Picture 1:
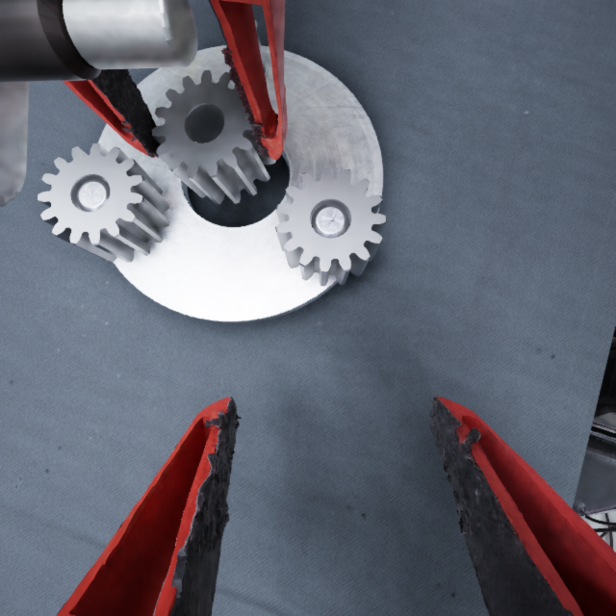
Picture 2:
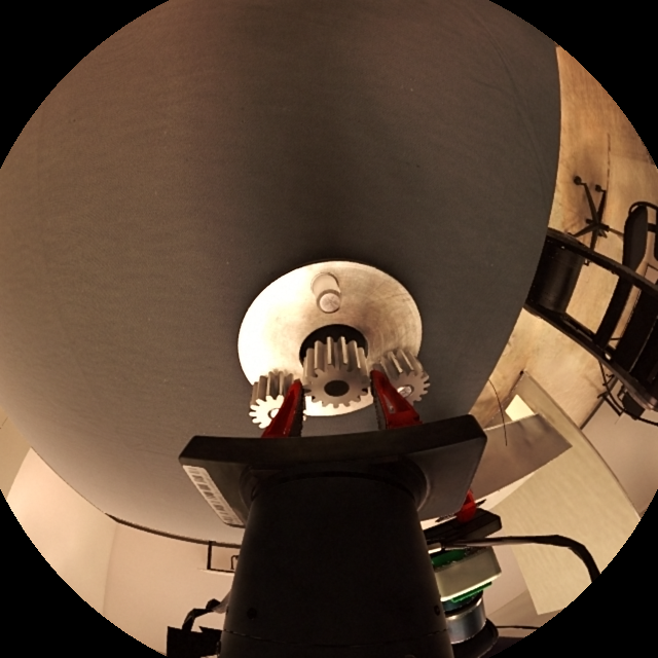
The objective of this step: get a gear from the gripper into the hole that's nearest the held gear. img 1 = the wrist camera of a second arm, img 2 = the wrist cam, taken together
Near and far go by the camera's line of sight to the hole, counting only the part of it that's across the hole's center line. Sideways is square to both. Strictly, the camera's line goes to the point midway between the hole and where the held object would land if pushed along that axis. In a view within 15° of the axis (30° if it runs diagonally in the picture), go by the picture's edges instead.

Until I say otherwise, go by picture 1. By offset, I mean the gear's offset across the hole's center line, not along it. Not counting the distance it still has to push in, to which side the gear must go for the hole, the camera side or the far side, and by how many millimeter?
To the camera side, 2 mm.
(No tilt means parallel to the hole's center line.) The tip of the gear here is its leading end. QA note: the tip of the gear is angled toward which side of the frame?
Right
